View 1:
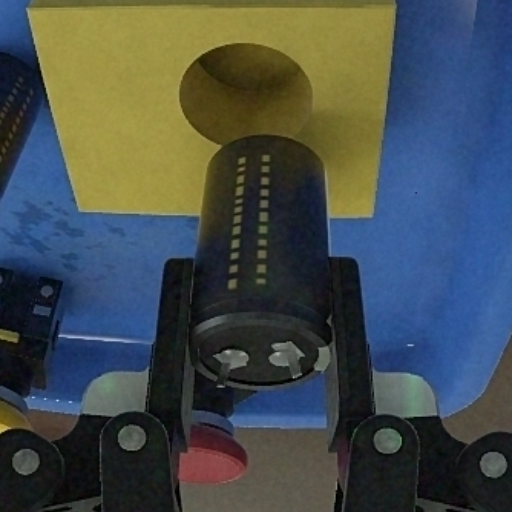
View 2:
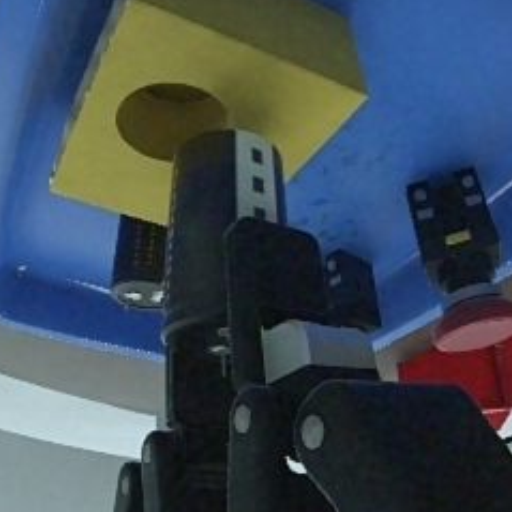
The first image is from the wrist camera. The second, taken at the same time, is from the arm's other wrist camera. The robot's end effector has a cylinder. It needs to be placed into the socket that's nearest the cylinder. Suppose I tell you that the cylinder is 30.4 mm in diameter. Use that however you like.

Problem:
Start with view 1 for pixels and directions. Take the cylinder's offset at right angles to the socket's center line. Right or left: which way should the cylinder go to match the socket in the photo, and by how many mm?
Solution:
Left, 6.5 mm

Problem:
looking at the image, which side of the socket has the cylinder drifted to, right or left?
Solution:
right

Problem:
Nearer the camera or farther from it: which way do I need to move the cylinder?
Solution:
Nearer the camera.

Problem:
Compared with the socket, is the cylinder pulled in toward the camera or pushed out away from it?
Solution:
Pushed out

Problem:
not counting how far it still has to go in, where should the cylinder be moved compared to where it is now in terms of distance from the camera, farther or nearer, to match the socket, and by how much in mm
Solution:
nearer, 14.7 mm
